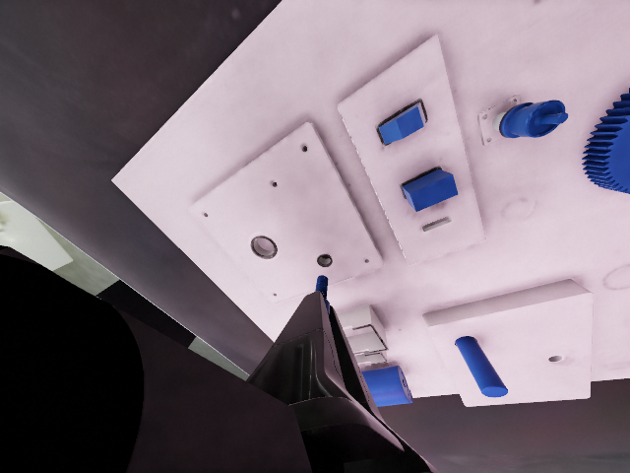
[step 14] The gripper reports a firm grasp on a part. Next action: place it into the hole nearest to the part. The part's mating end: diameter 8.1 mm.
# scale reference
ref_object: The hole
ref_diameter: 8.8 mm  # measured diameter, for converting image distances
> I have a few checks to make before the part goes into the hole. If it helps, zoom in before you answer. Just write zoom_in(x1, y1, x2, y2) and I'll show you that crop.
zoom_in(280, 240, 380, 340)
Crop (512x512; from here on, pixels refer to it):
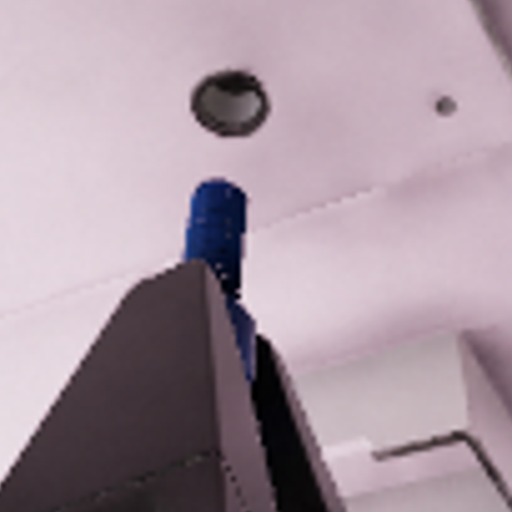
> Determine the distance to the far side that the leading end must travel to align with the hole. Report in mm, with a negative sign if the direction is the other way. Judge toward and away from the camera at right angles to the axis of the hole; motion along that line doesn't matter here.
-3.7
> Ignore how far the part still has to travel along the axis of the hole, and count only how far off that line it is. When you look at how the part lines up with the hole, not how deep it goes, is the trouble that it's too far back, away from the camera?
Yes
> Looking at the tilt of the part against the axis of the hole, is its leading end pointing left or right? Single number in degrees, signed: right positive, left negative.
-1
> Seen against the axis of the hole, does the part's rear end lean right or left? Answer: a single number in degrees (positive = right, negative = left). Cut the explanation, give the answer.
1
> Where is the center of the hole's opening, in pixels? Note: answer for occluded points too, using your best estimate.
(229, 104)
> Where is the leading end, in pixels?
(220, 197)
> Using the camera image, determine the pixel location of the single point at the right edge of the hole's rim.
(258, 108)
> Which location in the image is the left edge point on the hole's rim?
(201, 99)
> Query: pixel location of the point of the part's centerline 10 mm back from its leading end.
(213, 255)
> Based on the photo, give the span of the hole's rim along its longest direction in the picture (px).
58 px
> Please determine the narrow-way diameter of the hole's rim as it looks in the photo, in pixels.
47 px
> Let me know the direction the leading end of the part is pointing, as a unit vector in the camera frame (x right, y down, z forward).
[0.12, -0.58, 0.81]
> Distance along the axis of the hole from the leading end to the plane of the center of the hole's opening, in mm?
16.8 mm
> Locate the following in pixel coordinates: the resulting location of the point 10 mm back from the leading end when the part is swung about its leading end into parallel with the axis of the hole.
(212, 248)
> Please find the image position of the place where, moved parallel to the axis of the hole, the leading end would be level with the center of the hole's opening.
(230, 124)
